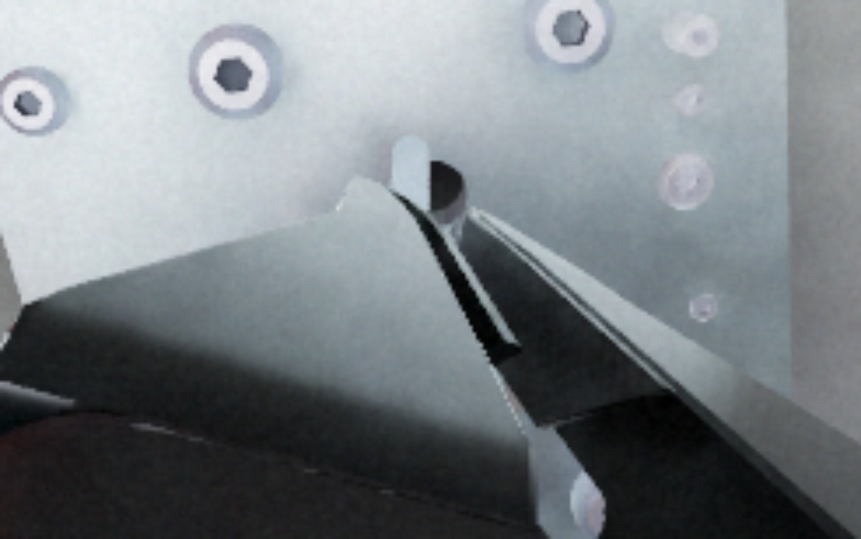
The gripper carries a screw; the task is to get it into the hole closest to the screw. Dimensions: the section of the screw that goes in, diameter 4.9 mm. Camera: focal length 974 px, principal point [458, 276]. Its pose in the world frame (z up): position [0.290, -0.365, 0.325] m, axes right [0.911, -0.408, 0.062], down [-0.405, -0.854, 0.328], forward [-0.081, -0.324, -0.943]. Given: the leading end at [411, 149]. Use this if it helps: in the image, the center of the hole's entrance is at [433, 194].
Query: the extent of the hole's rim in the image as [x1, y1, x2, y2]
[398, 160, 467, 227]
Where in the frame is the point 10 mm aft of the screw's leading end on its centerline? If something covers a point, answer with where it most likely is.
[410, 189]
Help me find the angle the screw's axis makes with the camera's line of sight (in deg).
31.4°
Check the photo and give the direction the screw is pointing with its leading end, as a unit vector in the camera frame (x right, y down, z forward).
[-0.02, -0.63, 0.78]
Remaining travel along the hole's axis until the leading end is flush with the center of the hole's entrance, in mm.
Unclear from nearly end-on: roughly 0 to 12 mm. A look from the side would settle it.
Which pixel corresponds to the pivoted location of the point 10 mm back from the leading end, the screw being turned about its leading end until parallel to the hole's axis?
[412, 164]
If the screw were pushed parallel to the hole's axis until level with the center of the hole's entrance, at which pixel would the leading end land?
[410, 144]
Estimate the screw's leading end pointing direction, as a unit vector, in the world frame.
[0.17, 0.29, -0.94]
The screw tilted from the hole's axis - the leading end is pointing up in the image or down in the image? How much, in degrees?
up, 19.6°
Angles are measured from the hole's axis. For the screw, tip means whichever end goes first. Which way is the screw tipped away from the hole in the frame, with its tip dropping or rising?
rising
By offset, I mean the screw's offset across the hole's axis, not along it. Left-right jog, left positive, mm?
-3 mm
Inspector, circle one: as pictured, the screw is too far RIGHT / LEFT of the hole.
Left
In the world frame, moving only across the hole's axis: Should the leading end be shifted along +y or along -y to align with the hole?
-y
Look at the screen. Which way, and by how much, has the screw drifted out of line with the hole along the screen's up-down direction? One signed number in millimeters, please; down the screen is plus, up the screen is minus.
-7 mm
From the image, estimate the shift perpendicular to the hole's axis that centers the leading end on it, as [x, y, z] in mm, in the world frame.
[-0.2, -8.0, 0.0]
